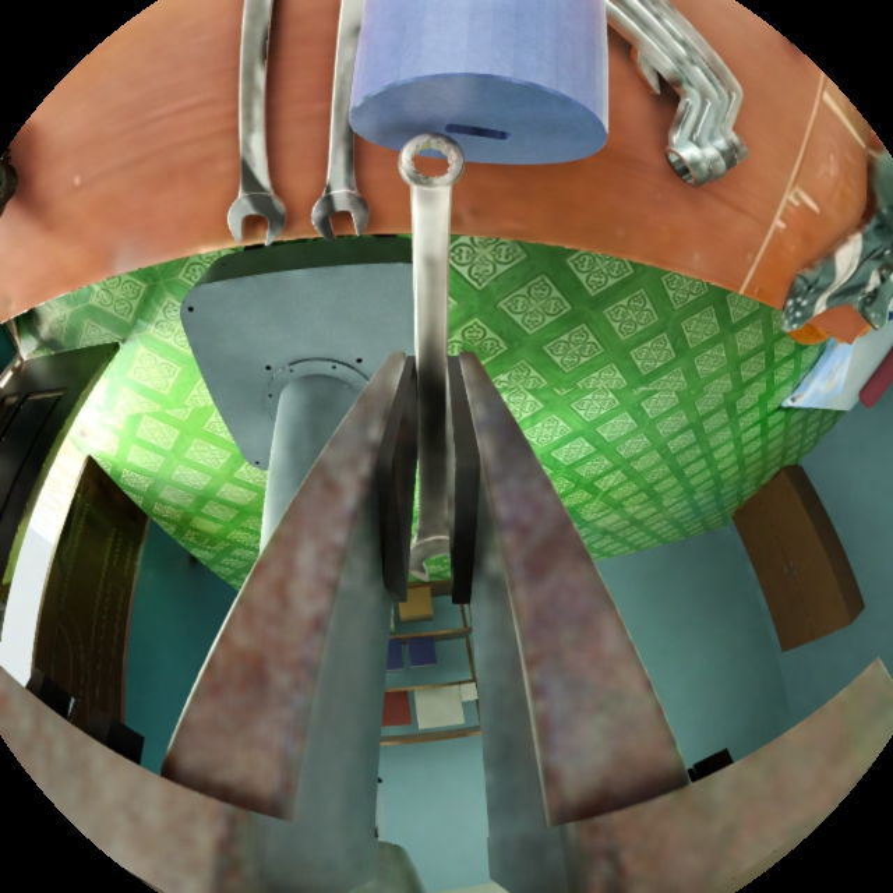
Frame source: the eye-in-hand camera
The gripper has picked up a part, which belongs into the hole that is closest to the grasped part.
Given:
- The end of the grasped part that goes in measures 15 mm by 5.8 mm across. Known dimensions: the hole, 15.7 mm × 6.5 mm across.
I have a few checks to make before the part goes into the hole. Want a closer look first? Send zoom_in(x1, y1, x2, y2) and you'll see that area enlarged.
zoom_in(340, 40, 640, 340)
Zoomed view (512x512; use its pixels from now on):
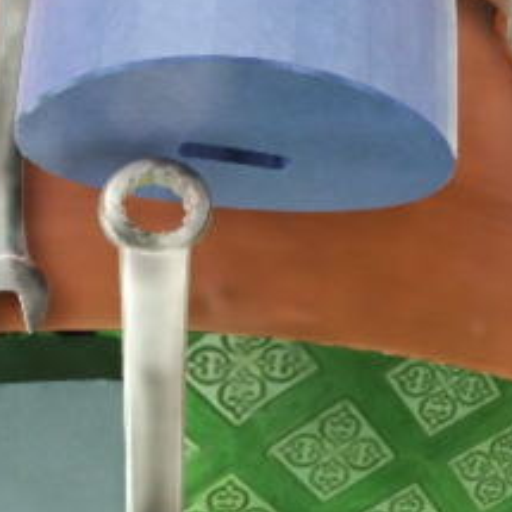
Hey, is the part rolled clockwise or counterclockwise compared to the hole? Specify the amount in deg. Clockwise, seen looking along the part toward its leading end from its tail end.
2° counterclockwise
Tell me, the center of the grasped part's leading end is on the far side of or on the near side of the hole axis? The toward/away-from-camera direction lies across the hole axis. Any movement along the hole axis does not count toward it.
near side
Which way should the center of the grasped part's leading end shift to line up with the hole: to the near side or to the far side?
far side
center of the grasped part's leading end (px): (155, 160)
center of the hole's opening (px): (234, 155)
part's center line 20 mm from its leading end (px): (155, 292)
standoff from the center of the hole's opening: 3.0 mm
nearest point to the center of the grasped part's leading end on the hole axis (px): (232, 173)
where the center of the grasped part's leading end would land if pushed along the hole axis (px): (156, 142)
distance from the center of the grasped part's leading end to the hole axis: 11.3 mm
